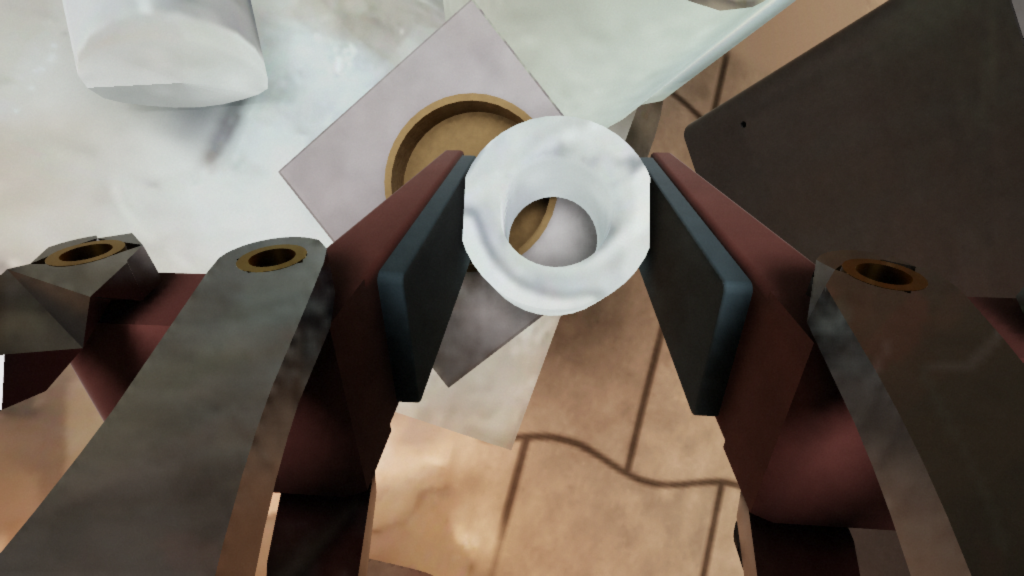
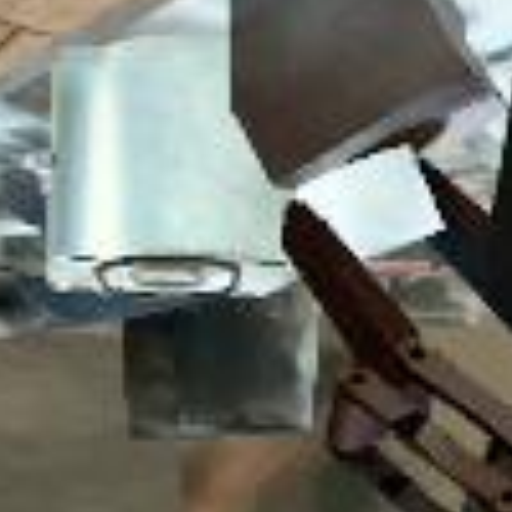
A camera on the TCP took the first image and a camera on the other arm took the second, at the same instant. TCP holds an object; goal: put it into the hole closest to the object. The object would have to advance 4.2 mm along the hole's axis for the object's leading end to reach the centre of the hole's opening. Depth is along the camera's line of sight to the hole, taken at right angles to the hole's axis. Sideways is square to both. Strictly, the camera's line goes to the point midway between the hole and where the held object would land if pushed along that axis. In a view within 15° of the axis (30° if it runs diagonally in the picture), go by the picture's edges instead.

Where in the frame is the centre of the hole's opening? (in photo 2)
[386, 155]
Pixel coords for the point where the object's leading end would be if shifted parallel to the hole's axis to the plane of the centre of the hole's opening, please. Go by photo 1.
[552, 240]
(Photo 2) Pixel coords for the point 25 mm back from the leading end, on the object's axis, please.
[382, 243]
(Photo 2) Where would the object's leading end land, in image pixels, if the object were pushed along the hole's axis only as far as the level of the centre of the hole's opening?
[344, 158]
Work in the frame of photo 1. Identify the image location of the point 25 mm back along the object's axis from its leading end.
[555, 213]
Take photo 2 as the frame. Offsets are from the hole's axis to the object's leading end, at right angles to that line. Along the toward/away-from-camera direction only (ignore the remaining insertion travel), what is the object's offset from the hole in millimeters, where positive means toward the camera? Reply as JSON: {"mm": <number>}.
{"mm": 23.2}
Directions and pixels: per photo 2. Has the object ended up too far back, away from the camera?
No
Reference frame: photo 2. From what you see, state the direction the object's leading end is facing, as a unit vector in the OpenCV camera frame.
[-0.34, -0.92, 0.19]
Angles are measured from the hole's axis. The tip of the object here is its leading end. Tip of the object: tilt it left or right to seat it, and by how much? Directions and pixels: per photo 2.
Left by 7°
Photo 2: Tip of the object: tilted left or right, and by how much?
Right by 7°
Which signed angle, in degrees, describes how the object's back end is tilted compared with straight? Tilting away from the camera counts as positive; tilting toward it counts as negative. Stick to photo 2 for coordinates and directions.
+9°
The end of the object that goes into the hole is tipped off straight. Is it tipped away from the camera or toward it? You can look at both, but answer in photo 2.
toward
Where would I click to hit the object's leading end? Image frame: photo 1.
[552, 239]
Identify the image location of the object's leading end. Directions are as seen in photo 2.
[351, 169]
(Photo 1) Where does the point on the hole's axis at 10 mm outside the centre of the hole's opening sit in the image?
[462, 178]
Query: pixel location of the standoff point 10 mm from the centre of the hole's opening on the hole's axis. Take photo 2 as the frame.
[401, 181]
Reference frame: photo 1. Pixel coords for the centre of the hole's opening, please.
[469, 184]
